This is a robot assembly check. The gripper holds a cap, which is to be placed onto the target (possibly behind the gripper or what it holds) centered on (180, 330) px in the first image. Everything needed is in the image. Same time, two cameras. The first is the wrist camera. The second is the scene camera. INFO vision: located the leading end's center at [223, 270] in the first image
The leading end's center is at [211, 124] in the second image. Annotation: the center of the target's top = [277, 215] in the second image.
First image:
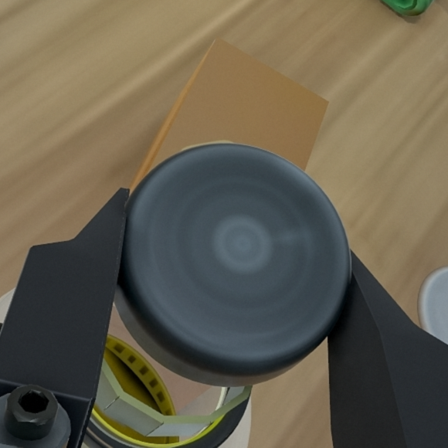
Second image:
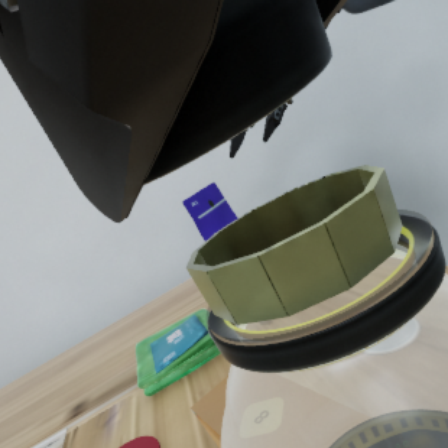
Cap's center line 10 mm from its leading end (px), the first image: [237, 250]
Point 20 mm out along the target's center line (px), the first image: [221, 292]
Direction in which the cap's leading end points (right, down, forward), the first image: [-0.23, 0.44, 0.87]
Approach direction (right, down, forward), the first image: [-0.39, 0.50, 0.78]
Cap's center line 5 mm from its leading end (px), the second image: [195, 92]
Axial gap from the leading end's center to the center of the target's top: 0.0172 m
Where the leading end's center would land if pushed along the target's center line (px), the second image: [257, 219]
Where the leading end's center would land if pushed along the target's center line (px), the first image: [188, 304]
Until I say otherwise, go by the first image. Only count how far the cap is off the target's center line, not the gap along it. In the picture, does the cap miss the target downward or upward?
It misses upward in the picture.
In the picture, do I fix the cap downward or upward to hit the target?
Fix it downward in the picture.
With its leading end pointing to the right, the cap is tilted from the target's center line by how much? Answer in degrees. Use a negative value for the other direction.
+9.4
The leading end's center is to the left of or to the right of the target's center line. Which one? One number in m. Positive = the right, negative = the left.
+0.0016
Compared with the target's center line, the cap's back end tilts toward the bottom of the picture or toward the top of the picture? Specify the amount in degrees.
Down, 5.3°
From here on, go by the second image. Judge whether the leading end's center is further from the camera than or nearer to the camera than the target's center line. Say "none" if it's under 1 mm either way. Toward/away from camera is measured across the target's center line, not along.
Further
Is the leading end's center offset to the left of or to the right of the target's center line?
Left
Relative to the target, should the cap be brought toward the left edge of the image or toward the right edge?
It should be brought toward the right edge.
